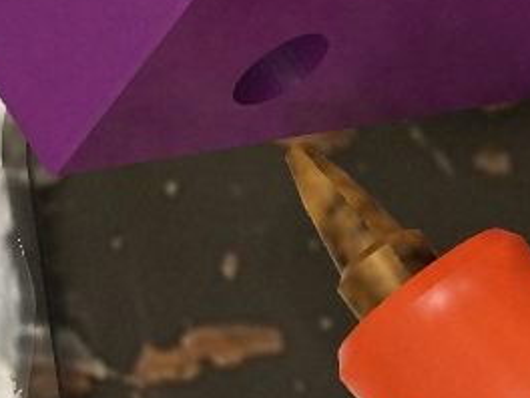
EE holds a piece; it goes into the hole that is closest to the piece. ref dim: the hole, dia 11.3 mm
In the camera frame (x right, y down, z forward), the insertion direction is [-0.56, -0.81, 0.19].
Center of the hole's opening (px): (281, 70)
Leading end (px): (295, 149)
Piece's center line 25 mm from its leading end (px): (446, 350)
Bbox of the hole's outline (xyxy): [233, 33, 328, 105]
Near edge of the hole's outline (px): (269, 51)
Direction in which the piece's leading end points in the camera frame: [-0.60, -0.79, 0.12]
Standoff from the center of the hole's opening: 8.7 mm
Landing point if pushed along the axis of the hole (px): (248, 80)
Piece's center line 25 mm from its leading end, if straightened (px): (435, 356)

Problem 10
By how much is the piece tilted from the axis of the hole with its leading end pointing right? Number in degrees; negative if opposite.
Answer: -2.7

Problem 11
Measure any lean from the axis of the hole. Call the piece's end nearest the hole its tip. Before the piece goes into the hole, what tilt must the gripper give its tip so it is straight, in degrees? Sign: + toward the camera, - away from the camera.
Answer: -3.4°

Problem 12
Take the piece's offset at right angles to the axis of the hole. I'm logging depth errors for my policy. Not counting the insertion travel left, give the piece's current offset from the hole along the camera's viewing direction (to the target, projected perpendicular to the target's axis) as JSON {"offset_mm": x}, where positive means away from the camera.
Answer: {"offset_mm": -2.4}

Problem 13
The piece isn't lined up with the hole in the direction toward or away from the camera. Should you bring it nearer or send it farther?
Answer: Farther
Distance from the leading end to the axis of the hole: 4.1 mm
